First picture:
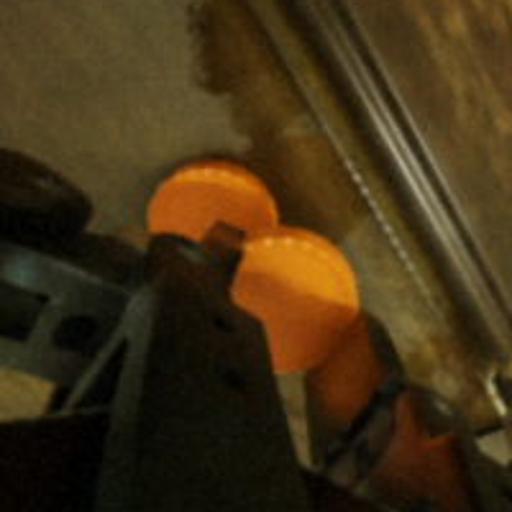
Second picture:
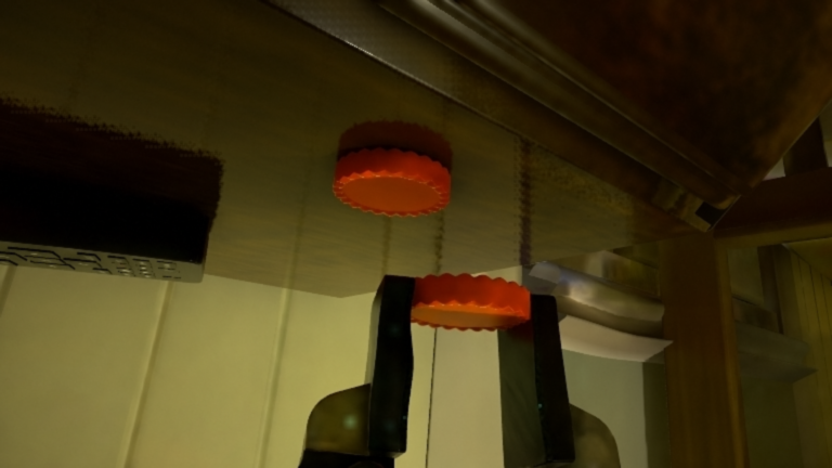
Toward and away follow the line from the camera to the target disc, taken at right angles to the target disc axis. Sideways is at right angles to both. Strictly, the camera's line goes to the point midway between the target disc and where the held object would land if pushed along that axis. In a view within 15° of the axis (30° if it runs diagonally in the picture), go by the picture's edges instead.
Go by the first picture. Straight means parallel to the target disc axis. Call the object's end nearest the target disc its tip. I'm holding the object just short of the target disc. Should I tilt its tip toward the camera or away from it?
Toward the camera.
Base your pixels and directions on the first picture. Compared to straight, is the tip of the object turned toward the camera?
No
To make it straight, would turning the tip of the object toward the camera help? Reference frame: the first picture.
Yes
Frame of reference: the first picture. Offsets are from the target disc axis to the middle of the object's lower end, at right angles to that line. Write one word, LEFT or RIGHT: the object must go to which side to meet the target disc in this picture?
LEFT
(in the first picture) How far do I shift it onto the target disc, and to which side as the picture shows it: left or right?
21 mm to the left
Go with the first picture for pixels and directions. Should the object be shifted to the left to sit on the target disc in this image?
Yes
